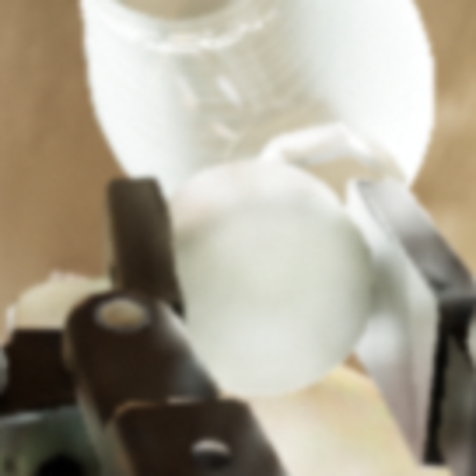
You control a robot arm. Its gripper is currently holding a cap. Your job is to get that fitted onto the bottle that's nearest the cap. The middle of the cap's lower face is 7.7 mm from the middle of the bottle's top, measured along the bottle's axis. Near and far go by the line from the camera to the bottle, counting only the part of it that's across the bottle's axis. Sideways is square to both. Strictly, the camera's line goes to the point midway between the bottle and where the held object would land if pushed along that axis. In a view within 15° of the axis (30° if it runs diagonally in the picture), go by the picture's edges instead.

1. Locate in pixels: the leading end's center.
(248, 260)

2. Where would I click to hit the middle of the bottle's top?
(332, 224)

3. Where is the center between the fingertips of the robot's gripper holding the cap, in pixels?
(246, 243)

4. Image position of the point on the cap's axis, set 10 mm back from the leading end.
(262, 291)

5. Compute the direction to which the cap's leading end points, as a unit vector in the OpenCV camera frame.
[-0.02, -0.26, 0.97]

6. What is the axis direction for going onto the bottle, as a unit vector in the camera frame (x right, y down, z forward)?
[-0.01, -0.37, 0.93]

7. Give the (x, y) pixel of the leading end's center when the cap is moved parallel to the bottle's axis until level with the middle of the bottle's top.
(239, 233)

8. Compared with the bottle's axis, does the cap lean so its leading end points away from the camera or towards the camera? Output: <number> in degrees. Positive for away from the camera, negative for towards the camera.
6

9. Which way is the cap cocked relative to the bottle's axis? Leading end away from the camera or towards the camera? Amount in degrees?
away, 6°

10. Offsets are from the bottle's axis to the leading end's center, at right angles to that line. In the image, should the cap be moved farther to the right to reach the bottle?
Yes

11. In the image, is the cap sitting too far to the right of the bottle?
No

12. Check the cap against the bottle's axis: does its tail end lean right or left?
right

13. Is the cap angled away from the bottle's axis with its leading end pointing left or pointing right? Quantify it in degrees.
left, 3°
